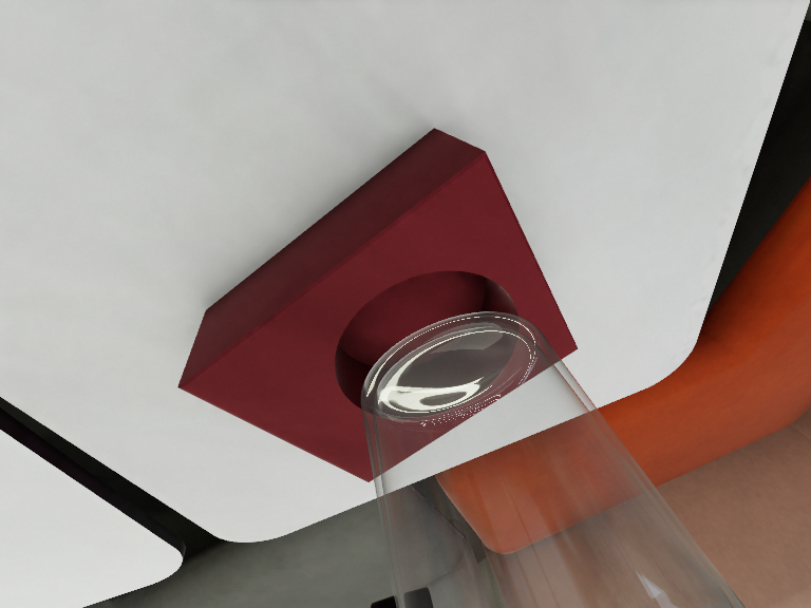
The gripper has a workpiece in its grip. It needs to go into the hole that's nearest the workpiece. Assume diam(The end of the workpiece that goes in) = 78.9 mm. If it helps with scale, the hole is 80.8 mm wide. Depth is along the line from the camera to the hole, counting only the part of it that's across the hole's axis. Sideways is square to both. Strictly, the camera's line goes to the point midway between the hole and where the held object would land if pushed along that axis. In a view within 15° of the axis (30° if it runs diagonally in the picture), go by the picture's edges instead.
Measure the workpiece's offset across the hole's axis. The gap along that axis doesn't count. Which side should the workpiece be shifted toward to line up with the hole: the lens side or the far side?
the lens side
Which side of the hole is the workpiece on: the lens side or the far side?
the far side
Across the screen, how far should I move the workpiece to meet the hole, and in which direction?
4.3 mm to the left
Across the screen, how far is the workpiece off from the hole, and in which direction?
4.3 mm to the right
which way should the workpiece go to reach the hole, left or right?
left
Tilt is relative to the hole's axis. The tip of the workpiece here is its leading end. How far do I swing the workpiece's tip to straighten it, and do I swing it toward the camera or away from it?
9.9°, away from the camera
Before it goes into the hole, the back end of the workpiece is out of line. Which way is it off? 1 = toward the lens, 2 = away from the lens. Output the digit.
2
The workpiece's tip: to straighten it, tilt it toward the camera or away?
Away, by 9.9°.
